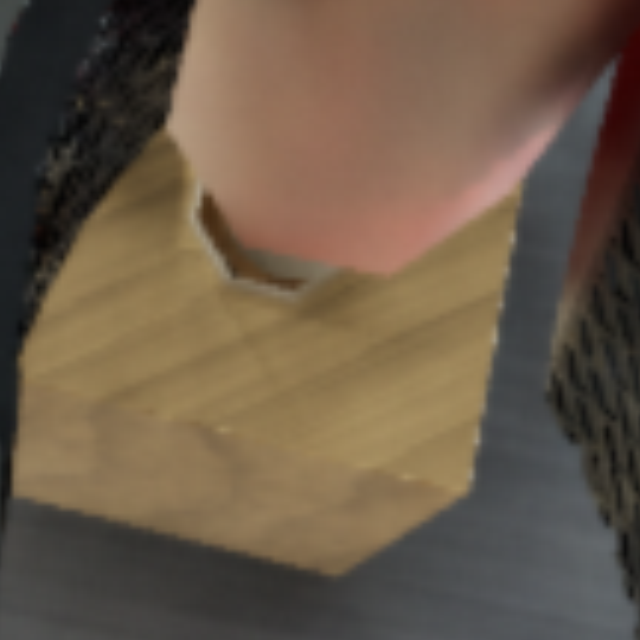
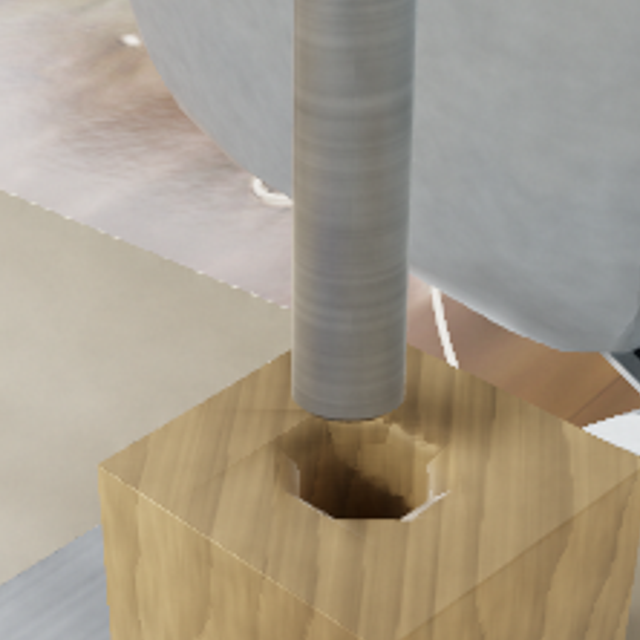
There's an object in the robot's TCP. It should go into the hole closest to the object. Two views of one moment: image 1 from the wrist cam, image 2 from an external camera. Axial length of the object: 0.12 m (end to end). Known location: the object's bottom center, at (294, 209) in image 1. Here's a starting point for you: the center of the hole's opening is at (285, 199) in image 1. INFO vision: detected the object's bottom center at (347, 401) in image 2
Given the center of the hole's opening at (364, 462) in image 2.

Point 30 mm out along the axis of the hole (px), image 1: (400, 70)
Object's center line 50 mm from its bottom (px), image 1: (365, 51)
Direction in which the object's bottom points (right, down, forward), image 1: [-0.08, 0.37, 0.93]
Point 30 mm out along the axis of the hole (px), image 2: (374, 126)
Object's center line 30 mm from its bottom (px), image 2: (354, 26)
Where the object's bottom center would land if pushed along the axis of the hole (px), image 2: (346, 450)
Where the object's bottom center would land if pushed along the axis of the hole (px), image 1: (276, 228)
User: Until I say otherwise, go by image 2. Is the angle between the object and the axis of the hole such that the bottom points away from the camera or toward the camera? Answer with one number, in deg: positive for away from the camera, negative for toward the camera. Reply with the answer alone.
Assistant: -10
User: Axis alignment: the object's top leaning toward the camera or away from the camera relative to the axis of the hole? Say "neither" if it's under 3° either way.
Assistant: Away
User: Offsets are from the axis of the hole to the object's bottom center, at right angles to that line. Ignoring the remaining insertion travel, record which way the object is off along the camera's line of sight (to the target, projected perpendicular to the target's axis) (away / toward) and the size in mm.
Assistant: Away, 1 mm
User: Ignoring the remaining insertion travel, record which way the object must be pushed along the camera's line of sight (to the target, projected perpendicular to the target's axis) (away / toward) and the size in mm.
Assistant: Toward, 1 mm
